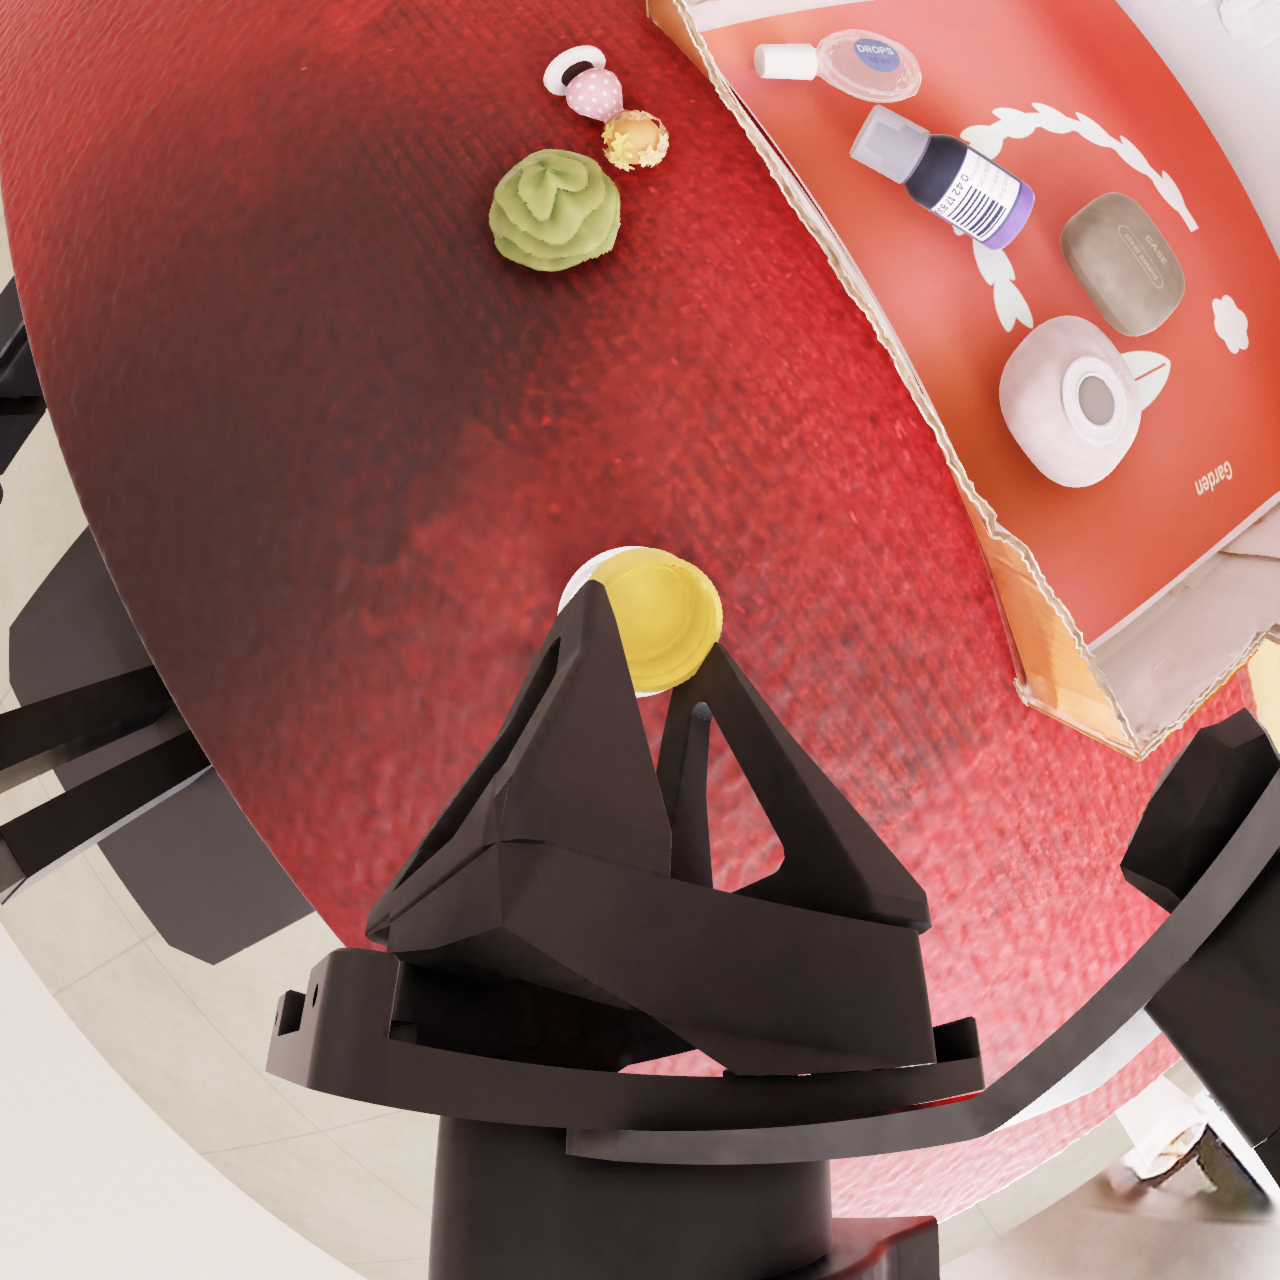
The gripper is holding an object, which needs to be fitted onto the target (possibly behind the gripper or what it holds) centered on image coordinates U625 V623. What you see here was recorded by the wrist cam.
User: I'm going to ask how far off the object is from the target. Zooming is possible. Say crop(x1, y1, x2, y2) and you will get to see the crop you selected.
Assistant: crop(430, 460, 780, 810)
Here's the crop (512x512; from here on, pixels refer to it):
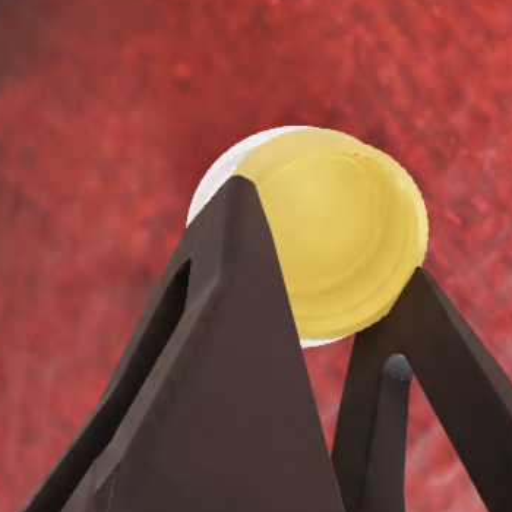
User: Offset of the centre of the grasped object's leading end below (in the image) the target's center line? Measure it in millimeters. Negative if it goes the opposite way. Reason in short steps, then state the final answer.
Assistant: Leading end at (306, 216), target at (286, 239)
Gap along the axis ≈ 13.6 mm
Pushed straight on, it lands at (303, 208)
Its miss has a component of 31.1 px up in the image
Scale that way ≈ 5.65 px/mm
Offset = 31.1 / 5.65 = 5.5 mm
So: -5.5
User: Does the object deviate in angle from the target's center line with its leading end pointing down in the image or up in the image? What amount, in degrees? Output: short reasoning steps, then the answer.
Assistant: Leading end at (306, 216)
10 mm back along its center line: (323, 237)
If it were straight, that would be at (308, 222)
The difference has a component of 15.6 px down in the image
At about 6.57 px/mm, that's 15.6 / 6.57 = 2.4 mm
Its back end leans asin(2.4 / 10) = 14° that way, so its leading end points up in the image
So: up, 14°
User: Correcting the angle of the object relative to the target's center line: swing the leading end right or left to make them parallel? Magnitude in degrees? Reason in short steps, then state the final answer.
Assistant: Leading end at (306, 216)
10 mm back along its center line: (323, 237)
If it were straight, that would be at (308, 222)
The difference has a component of 14.9 px right
At about 6.6 px/mm, that's 14.9 / 6.6 = 2.3 mm
Its back end leans asin(2.3 / 10) = 13° that way, so its leading end points left
So: right, 13°
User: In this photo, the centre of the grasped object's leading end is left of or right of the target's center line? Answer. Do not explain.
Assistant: right
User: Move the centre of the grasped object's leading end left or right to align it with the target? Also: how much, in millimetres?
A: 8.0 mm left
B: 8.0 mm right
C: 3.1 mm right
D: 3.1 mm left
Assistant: D
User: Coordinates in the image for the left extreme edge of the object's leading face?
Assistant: (215, 223)
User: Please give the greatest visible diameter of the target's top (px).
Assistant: 197 px
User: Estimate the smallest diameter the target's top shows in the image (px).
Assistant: 194 px
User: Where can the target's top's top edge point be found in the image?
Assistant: (286, 140)
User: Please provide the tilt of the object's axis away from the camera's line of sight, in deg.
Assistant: 25°
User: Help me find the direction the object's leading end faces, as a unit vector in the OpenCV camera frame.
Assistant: [-0.26, -0.37, 0.89]
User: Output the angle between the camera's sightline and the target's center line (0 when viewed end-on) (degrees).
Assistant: 7°
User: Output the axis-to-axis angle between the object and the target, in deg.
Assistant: 19°
